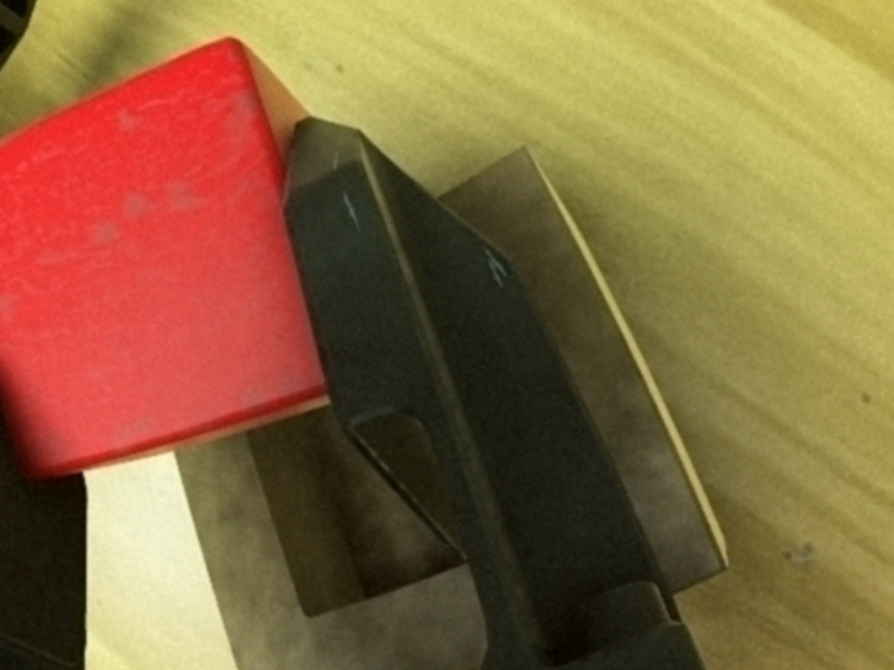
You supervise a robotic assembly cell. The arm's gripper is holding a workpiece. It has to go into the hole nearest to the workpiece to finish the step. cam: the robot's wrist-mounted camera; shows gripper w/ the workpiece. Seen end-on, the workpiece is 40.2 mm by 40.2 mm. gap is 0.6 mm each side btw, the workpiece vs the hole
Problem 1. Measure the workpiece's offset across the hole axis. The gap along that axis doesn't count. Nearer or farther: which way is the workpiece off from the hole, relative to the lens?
Farther
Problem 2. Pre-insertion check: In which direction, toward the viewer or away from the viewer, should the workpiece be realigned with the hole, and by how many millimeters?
Toward the viewer, 23.5 mm
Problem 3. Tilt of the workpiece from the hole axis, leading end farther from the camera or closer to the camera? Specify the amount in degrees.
15 degrees farther
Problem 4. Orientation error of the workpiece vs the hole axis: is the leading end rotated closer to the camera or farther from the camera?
farther
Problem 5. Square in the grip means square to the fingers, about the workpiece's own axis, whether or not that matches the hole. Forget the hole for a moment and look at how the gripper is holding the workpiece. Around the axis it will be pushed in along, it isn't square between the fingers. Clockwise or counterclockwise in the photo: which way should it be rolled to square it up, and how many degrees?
counterclockwise, 5 degrees
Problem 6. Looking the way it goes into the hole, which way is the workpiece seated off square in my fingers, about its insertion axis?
Clockwise
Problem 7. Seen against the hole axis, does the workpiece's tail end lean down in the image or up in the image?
down
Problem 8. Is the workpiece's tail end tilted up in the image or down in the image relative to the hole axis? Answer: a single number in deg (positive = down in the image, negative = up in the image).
+5
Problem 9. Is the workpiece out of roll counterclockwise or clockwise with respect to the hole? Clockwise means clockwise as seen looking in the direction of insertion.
clockwise
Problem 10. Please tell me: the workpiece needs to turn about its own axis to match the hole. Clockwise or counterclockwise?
counterclockwise
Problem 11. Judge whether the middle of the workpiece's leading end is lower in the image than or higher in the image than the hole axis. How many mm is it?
17.3 mm higher
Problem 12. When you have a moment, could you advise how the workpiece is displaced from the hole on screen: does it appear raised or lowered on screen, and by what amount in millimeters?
Raised, 17.3 mm
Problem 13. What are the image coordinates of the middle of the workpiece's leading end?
[243, 292]
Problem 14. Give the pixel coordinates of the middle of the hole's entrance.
[379, 448]
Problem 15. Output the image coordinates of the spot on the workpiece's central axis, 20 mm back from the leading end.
[192, 279]
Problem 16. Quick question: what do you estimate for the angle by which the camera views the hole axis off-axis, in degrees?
23
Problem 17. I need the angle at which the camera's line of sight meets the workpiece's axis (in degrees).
20
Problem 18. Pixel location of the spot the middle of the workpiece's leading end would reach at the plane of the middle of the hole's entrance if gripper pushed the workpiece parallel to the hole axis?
[280, 306]
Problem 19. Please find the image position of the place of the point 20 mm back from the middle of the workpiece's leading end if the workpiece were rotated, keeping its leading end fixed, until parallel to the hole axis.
[164, 259]
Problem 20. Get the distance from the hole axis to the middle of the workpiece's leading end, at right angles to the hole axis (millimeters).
29.1
